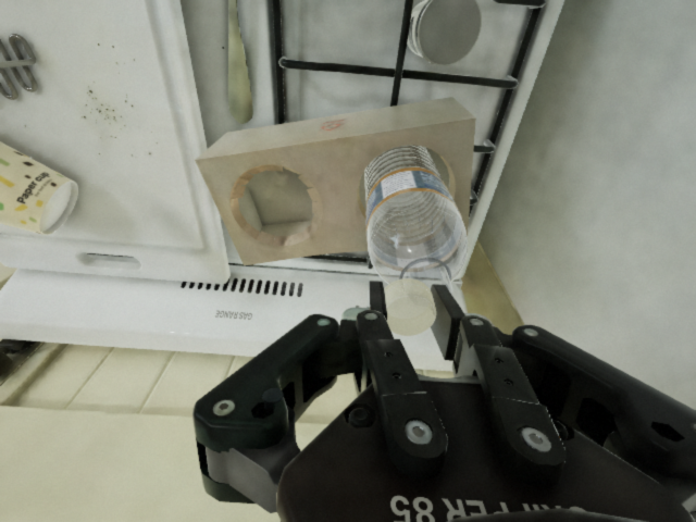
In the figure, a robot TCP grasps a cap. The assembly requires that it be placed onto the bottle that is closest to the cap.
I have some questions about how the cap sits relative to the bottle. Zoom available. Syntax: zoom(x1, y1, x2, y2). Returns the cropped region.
zoom(350, 220, 480, 350)
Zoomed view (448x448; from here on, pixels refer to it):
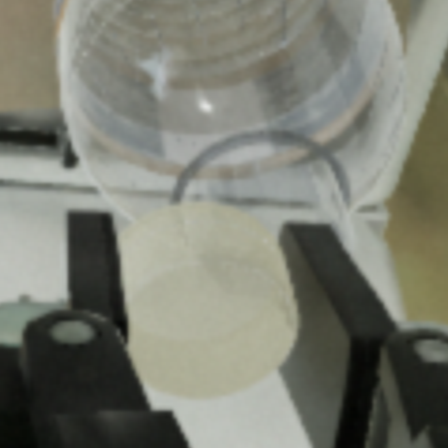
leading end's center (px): [193, 277]
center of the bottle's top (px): [271, 249]
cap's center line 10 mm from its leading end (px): [201, 319]
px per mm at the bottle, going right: 6.7
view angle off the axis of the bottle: 43 degrees
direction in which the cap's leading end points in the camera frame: [0.04, -0.49, 0.87]
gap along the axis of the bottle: 4 mm
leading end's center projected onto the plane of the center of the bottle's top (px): [190, 261]
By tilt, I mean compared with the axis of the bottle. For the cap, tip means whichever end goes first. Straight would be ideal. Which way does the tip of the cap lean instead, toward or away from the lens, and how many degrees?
Away from the lens, 7°
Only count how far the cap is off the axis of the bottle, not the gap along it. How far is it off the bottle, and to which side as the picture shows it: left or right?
12 mm to the left
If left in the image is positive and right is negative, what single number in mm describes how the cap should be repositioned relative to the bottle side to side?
-12 mm
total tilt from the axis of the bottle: 7 degrees
